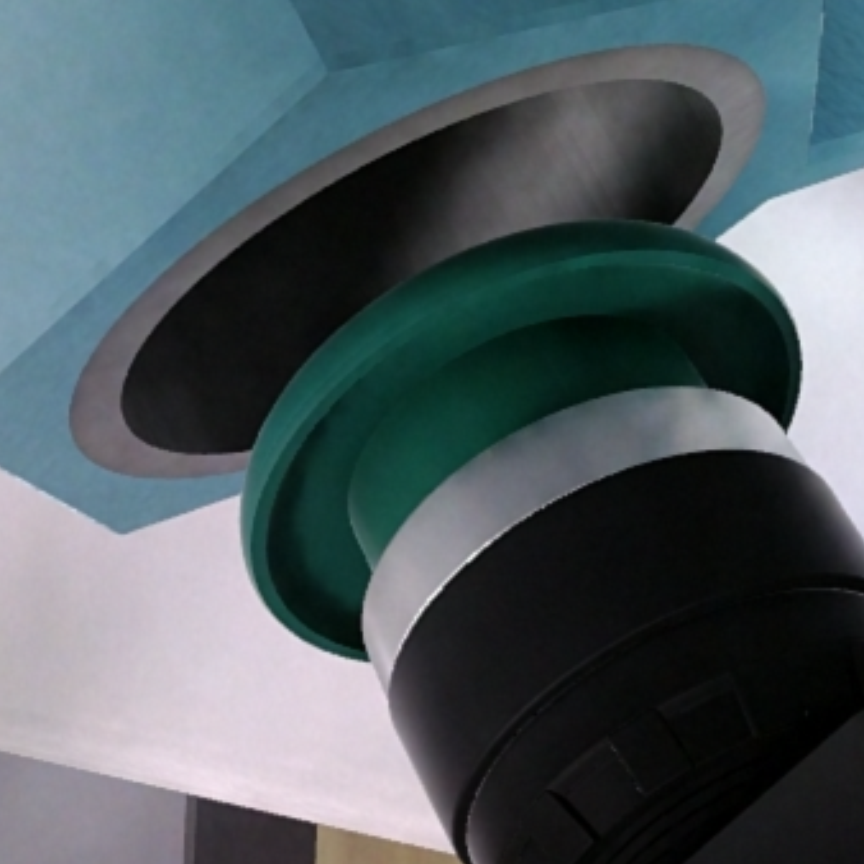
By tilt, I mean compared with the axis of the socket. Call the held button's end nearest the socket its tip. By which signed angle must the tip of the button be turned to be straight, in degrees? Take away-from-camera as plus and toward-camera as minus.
-21°

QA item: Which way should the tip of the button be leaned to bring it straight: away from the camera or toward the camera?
The tip should be leaned 21° toward the camera.

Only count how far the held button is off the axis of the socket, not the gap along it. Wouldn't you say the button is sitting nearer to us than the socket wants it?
No

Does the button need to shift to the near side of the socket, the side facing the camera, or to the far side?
near

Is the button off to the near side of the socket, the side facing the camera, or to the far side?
far
